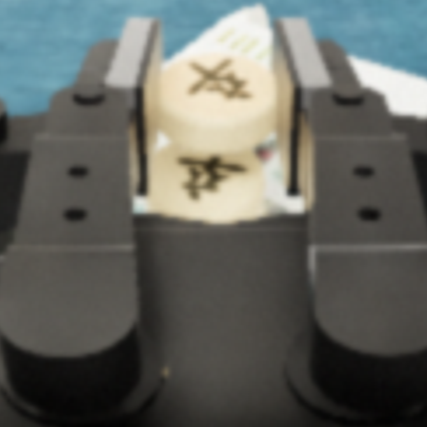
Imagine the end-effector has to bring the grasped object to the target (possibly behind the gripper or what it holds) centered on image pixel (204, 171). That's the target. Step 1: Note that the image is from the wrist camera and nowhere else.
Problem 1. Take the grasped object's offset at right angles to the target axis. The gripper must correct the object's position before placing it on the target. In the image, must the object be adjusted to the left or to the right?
To the left
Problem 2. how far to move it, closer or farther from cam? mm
closer, 6.2 mm
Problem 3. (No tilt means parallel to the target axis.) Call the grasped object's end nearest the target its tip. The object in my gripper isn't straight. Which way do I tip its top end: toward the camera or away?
Toward the camera.
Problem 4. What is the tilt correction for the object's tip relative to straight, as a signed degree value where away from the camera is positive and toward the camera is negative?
+6°
